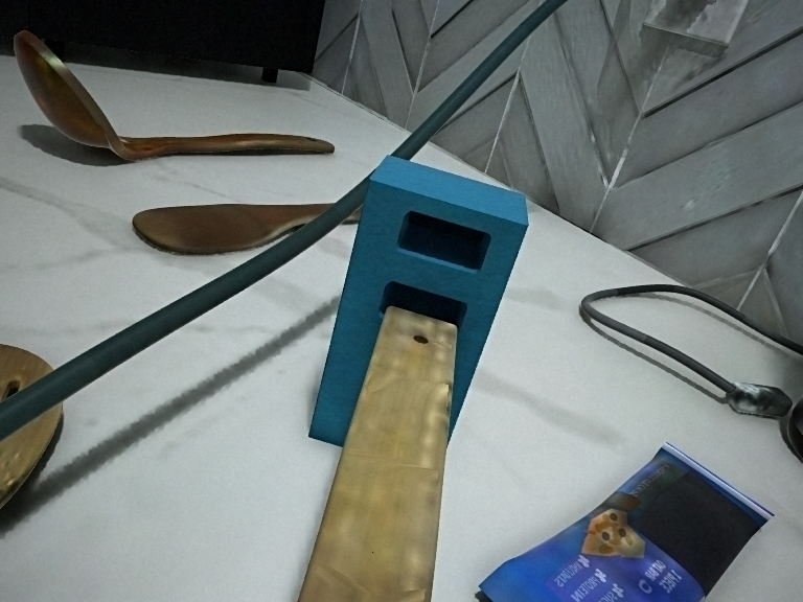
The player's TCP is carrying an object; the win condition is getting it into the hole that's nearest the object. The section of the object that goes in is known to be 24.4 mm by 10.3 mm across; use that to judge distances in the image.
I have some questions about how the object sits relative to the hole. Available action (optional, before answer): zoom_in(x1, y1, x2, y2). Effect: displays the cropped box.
zoom_in(290, 220, 540, 470)
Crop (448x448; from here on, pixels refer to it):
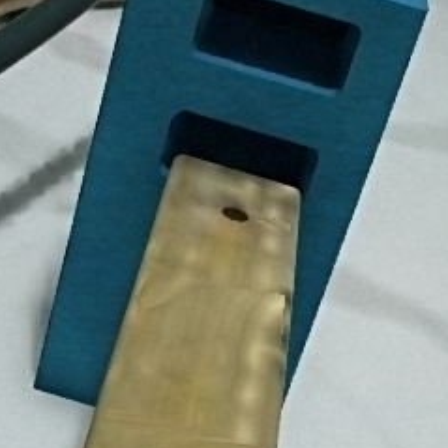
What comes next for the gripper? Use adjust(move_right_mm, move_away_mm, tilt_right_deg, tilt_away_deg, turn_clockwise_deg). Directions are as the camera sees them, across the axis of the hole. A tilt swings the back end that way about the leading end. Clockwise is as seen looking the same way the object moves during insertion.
adjust(-0.4, -2.2, -1, 2, 0)
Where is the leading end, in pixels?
(232,190)
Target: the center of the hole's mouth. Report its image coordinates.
(237,162)
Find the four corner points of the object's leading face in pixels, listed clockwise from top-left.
(177,149), (301,186), (286,230), (164,193)
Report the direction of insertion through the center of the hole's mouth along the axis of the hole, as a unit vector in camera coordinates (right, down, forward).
[0.14, -0.42, 0.90]
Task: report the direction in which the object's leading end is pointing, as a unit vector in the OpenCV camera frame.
[0.12, -0.40, 0.91]
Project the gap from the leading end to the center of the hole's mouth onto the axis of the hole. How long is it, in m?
0.007 m
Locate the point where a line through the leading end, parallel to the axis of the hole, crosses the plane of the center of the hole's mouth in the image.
(236,172)
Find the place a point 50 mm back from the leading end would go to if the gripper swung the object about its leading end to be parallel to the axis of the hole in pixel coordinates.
(192,343)
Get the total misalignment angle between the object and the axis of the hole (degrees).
2 degrees
